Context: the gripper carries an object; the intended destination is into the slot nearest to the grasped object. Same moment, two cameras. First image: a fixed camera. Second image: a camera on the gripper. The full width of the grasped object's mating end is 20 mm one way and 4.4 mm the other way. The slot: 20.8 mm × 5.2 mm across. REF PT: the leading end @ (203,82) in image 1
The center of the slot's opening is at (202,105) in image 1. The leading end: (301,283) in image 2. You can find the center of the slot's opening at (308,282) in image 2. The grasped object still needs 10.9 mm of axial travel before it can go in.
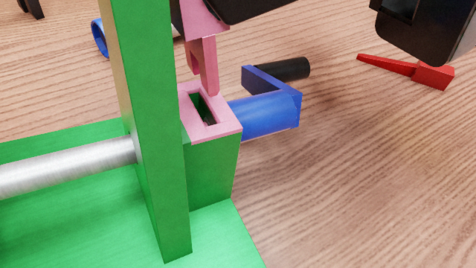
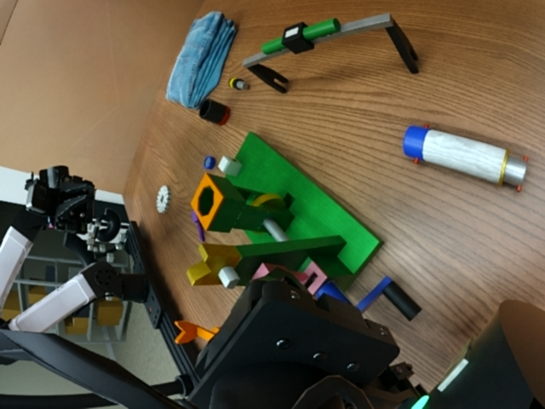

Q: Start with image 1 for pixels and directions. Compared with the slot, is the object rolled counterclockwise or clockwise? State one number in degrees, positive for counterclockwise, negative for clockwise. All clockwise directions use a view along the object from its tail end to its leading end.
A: 2
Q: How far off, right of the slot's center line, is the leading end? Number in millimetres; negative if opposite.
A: 0.3
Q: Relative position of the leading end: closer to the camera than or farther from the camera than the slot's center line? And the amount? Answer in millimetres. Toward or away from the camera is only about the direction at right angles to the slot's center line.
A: 0.5 mm farther
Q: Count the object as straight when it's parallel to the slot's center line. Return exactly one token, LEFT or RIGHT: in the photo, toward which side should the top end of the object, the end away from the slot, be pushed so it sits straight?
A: RIGHT
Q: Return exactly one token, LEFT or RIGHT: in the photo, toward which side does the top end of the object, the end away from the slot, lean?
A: LEFT
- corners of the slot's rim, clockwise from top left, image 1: (186,90), (199,88), (219,122), (205,125)
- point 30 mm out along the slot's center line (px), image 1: (204,33)
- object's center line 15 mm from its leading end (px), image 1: (198,44)
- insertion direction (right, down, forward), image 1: [-0.11, 0.68, 0.72]
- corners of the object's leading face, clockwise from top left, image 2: (307,273), (309,276), (296,293), (293,290)
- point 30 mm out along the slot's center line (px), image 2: (285,284)
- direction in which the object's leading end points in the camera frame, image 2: [0.73, 0.26, 0.63]
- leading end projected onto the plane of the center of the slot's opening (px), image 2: (309,282)
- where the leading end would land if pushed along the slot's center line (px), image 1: (202,104)
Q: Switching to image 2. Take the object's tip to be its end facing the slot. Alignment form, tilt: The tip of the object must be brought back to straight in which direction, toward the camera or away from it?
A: The tip must be brought back 2° away from the camera.
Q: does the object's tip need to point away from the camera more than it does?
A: yes
